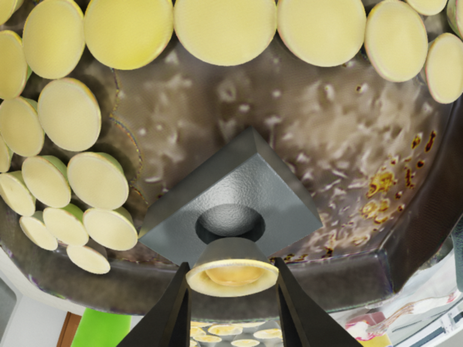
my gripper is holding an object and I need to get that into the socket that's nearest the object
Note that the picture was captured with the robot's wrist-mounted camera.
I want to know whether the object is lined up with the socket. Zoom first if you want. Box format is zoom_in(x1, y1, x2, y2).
zoom_in(140, 180, 290, 330)
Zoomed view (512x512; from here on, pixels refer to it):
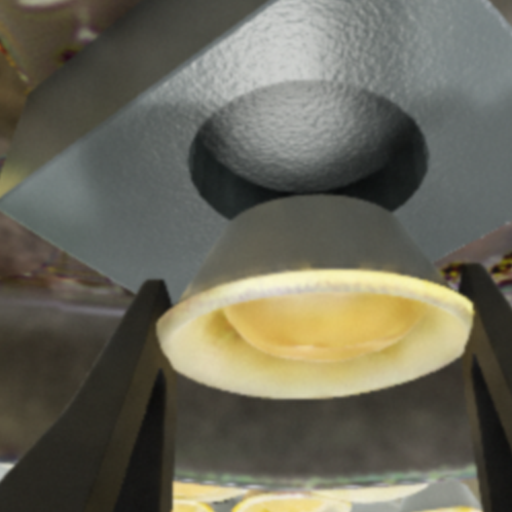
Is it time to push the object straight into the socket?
Not yet. Swing the object's tail end 9.1° to the near side, pivoting on its leading end. Move the object 0.6 mm left. Then guide it straight in.
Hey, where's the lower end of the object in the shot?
[312, 236]
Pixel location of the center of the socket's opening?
[308, 168]
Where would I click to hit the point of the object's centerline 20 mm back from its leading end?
[317, 339]
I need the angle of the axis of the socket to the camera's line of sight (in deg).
47.9°
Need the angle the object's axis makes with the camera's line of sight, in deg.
61.8°
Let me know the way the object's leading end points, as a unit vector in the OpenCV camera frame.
[-0.03, -0.69, 0.72]
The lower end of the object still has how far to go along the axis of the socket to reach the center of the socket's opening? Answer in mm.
17.0 mm
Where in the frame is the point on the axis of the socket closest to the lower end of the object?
[309, 237]
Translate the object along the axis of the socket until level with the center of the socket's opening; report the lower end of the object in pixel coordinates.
[311, 167]
